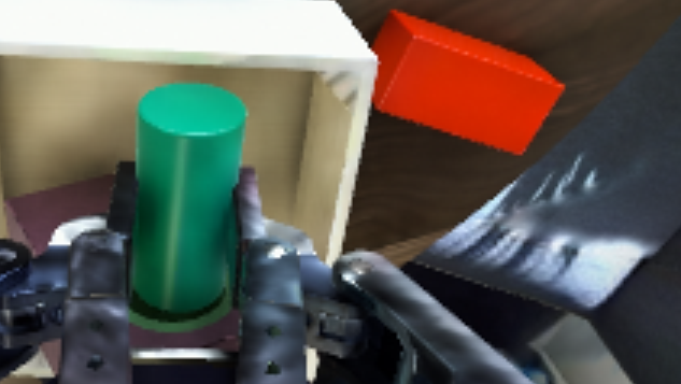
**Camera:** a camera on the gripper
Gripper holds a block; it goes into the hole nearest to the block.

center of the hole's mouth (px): [172, 283]
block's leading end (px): [179, 279]
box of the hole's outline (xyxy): [118, 250, 227, 322]
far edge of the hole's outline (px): [174, 250]
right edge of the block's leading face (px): [225, 281]
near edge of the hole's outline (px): [170, 322]
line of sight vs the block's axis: 46.5°
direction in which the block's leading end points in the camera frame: [-0.06, 0.84, 0.54]
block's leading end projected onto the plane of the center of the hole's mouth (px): [178, 283]
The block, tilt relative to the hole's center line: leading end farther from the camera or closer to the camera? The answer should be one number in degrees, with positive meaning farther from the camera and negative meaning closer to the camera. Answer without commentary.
3.6
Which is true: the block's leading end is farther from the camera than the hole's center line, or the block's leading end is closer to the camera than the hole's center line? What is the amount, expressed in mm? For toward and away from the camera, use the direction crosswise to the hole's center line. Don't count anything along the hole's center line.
farther, 0.3 mm
